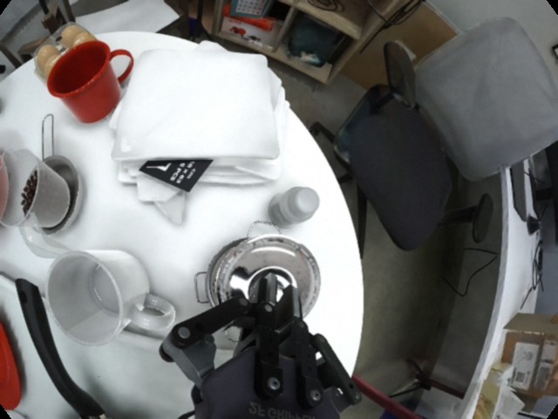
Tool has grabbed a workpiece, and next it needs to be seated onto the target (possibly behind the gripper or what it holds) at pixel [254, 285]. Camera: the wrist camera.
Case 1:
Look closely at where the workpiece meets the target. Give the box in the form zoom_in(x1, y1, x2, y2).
zoom_in(170, 190, 380, 400)
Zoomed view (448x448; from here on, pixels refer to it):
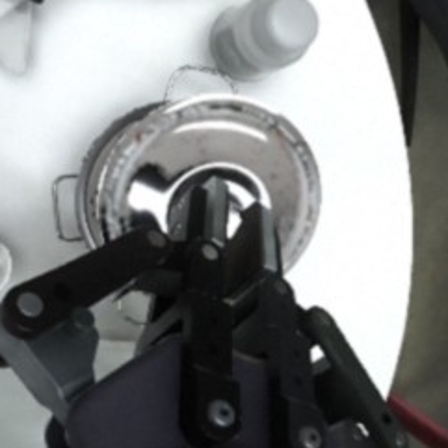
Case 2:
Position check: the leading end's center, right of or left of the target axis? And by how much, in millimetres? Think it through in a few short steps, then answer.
Leading end at [213, 207], target at [179, 202]
Gap along the axis ≈ 34.4 mm
Pushed straight on, it lands at [194, 195]
Its miss has a component of 15.5 px right
Scale that way ≈ 2.01 px/mm
Offset = 15.5 / 2.01 = 7.7 mm
Answer: Right, 7.7 mm
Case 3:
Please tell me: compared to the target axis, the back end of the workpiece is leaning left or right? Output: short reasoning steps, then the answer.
Leading end at [213, 207]
10 mm back along its center line: [218, 215]
If it were straight, that would be at [220, 211]
The difference has a component of 1.7 px left
At about 2.39 px/mm, that's 1.7 / 2.39 = 0.7 mm
Its back end leans asin(0.7 / 10) = 4° that way, so its leading end points right
Answer: Left
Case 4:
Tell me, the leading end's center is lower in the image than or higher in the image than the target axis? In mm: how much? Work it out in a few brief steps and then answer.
Leading end at [213, 207], target at [179, 202]
Gap along the axis ≈ 34.4 mm
Pushed straight on, it lands at [194, 195]
Its miss has a component of 6.4 px up in the image
Scale that way ≈ 2.01 px/mm
Offset = 6.4 / 2.01 = 3.2 mm
Answer: Higher, 3.2 mm
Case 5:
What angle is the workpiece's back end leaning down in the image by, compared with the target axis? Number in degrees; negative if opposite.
10
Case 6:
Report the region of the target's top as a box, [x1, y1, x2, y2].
[74, 99, 275, 300]
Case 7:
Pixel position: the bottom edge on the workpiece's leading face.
[210, 306]
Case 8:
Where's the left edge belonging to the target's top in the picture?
[74, 203]
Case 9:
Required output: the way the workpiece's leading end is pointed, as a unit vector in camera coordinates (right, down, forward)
[-0.23, -0.01, 0.97]
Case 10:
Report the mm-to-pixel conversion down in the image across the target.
2.0
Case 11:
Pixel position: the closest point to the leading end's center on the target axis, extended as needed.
[195, 215]
